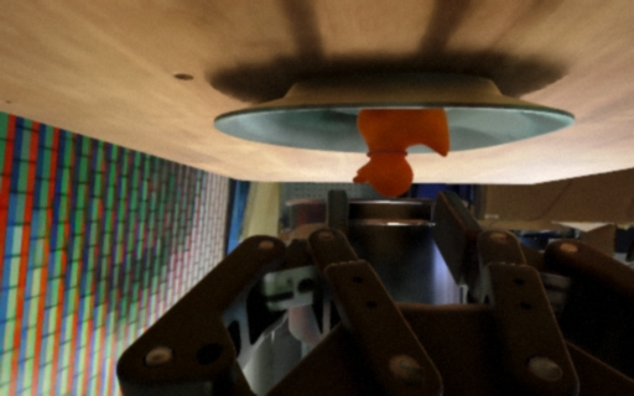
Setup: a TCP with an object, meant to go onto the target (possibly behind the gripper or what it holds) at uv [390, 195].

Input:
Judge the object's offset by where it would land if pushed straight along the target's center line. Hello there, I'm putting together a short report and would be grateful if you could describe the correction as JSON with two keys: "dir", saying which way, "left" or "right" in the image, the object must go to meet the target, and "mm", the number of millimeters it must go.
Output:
{"dir": "right", "mm": 8.9}
